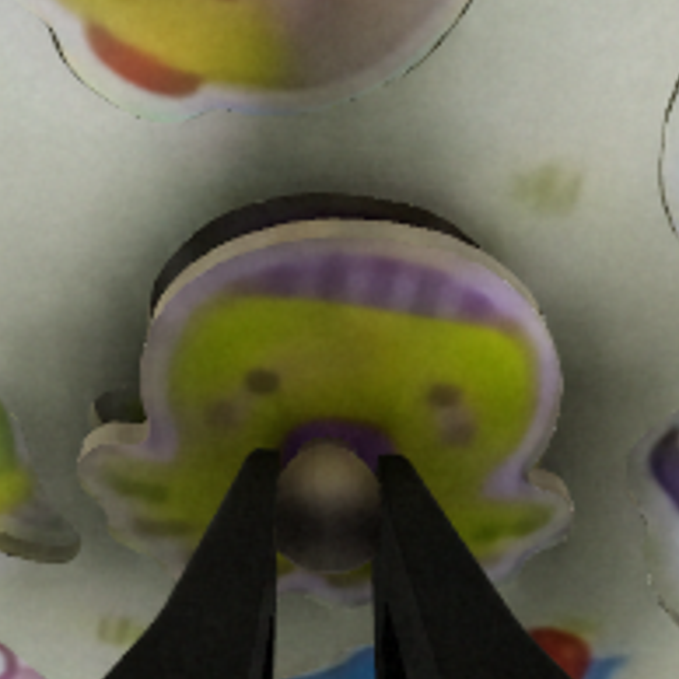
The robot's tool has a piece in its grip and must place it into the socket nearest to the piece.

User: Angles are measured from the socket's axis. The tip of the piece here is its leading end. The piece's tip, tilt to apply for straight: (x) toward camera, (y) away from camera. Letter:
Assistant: y

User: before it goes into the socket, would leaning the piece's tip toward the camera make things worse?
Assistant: yes

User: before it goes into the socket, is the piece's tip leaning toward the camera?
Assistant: yes

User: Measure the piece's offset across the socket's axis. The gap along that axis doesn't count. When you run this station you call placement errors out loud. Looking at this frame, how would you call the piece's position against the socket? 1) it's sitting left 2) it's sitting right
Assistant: 2

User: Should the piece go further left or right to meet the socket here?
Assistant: left

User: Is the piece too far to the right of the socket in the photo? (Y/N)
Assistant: Y

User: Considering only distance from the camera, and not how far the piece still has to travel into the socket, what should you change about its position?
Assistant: Move it farther from the camera

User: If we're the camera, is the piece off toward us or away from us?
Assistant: toward us
